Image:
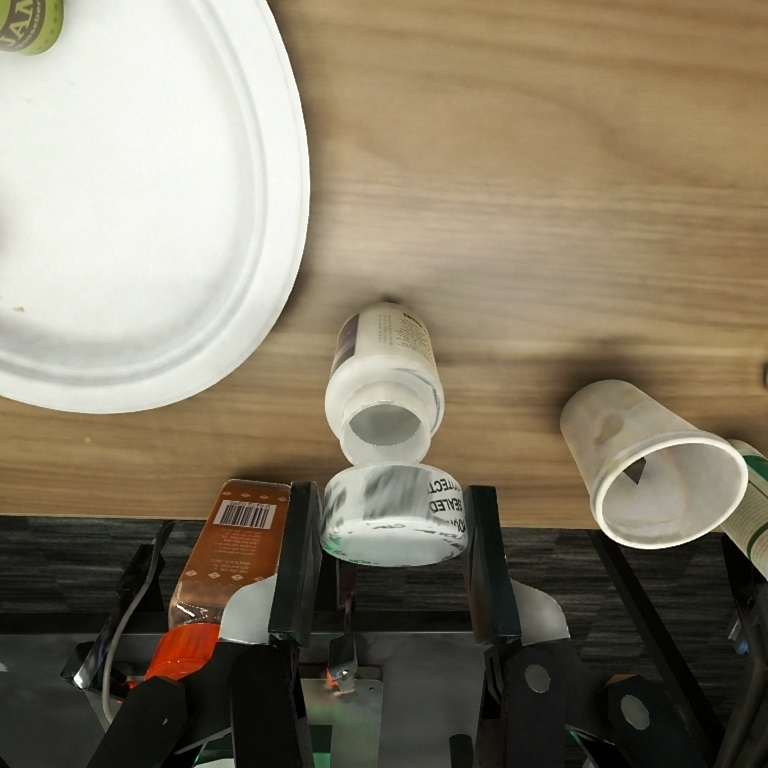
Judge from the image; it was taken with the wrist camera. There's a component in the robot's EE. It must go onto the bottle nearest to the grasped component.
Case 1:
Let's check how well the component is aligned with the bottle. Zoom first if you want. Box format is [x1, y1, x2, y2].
[280, 320, 570, 610]
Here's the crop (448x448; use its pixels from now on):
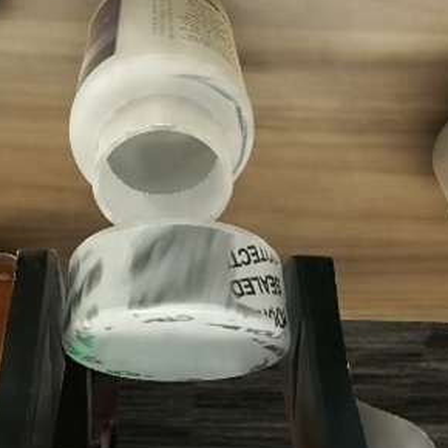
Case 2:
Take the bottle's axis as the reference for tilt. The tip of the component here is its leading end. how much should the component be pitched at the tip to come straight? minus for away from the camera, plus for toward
-24°
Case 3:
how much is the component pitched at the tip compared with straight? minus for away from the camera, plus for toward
+24°
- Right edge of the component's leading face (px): (278,262)
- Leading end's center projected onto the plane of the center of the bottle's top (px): (171,183)
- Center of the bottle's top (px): (162,185)
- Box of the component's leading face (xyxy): [70, 214, 279, 300]
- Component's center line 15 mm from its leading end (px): (174,343)
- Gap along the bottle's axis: 26 mm
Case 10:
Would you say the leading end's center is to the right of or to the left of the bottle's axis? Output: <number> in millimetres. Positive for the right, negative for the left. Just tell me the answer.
2
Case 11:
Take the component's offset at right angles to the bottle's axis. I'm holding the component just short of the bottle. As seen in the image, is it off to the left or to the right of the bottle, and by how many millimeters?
To the right, 2 mm
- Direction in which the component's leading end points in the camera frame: [0.01, -0.79, 0.61]
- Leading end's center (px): (174,262)
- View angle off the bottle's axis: 36°
